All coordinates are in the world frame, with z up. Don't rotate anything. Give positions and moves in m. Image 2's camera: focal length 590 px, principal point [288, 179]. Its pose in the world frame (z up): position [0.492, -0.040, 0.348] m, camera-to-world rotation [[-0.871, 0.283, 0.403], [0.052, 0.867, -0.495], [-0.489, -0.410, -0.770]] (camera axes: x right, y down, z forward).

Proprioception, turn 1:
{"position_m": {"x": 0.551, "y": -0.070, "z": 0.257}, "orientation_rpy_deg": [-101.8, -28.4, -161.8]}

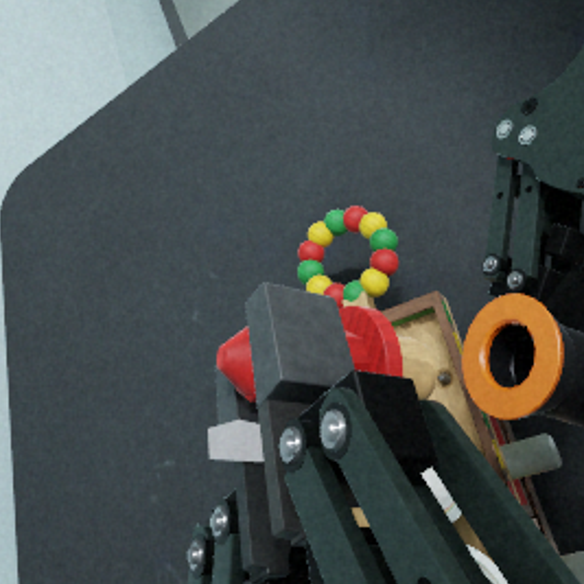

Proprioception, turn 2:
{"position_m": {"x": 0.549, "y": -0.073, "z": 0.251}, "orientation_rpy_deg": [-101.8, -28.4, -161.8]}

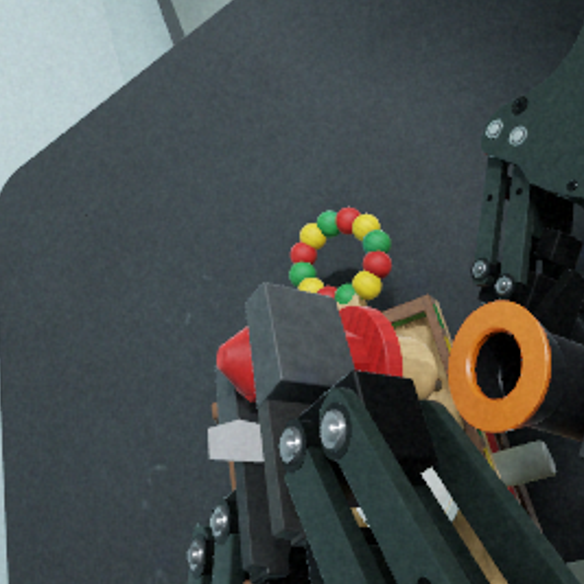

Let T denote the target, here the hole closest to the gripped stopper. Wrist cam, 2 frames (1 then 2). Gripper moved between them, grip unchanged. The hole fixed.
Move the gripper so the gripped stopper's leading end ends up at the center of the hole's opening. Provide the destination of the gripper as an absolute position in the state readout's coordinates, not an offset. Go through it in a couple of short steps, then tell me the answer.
Now at {"x": 0.549, "y": -0.073, "z": 0.251}
Move by {"x": -0.014, "y": -0.001, "z": -0.010}
x: 0.549 - 0.014 = 0.535
y: -0.073 - 0.001 = -0.074
z: 0.251 - 0.010 = 0.241
So: {"x": 0.535, "y": -0.074, "z": 0.241}
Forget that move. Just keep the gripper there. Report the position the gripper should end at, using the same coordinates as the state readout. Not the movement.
{"x": 0.549, "y": -0.073, "z": 0.251}
